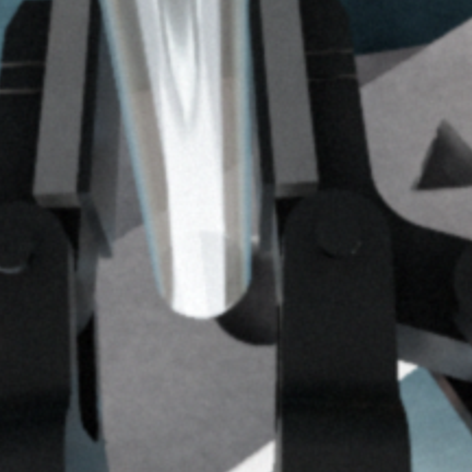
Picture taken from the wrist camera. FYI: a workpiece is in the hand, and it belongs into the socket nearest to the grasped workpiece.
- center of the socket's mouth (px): (262, 288)
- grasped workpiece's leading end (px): (203, 272)
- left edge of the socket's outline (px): (207, 300)
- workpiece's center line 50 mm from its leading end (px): (189, 140)
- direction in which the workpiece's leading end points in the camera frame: [0.02, 0.61, 0.79]
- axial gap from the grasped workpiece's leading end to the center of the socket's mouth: 7.8 mm
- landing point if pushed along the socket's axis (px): (206, 283)
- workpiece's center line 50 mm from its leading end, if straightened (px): (175, 178)
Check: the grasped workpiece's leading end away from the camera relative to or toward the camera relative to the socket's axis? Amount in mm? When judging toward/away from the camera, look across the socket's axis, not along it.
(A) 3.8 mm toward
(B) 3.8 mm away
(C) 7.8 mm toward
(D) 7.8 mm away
B
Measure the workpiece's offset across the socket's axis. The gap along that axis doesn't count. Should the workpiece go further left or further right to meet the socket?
right
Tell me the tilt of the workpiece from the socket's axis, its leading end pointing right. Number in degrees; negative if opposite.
-4
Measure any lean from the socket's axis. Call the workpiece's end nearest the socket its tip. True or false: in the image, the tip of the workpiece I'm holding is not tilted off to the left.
False
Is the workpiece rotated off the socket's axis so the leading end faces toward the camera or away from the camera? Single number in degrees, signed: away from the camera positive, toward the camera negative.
-7
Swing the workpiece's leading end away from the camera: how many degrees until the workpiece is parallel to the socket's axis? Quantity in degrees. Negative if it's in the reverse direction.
7
